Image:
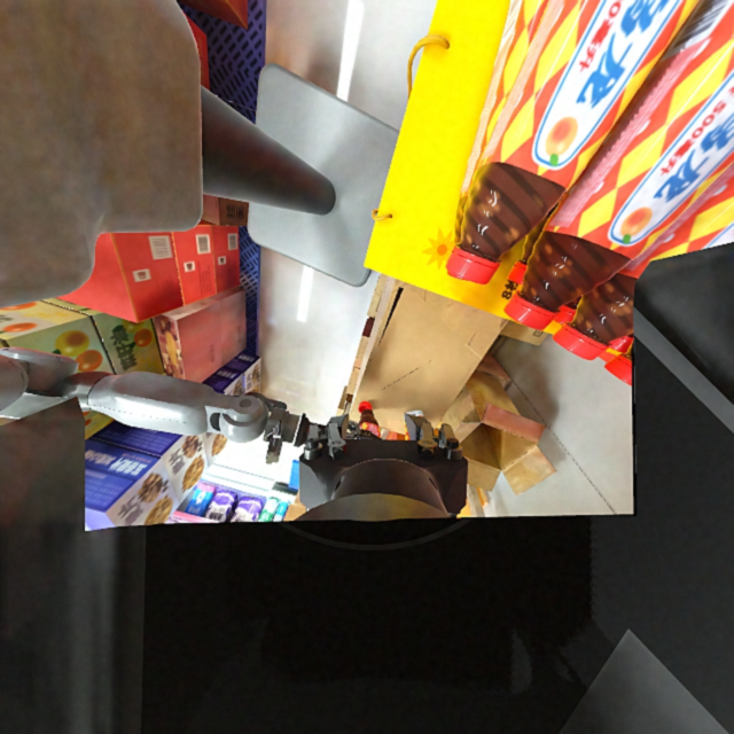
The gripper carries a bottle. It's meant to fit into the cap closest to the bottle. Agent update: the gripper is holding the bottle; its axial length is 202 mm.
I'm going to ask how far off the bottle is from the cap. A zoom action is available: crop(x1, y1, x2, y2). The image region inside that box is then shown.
crop(300, 340, 420, 460)
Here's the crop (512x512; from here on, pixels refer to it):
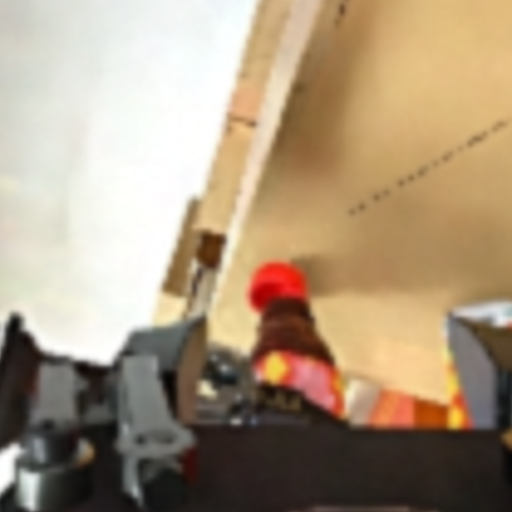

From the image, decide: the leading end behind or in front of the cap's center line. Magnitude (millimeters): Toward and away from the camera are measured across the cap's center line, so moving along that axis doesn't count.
Can't tell exactly from this view: somewhere between 13.0 mm in front and 6.0 mm behind. A closer look or another angle would help.

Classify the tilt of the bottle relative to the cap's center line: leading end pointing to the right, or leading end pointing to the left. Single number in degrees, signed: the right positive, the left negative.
-9
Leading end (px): (286, 312)
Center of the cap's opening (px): (276, 299)
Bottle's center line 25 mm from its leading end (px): (288, 340)
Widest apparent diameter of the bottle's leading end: 50 px
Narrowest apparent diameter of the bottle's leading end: 35 px
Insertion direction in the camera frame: [0.11, -0.53, 0.84]
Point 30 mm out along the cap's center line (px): (270, 330)
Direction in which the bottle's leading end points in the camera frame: [-0.04, -0.56, 0.83]
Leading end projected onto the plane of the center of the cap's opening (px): (287, 303)
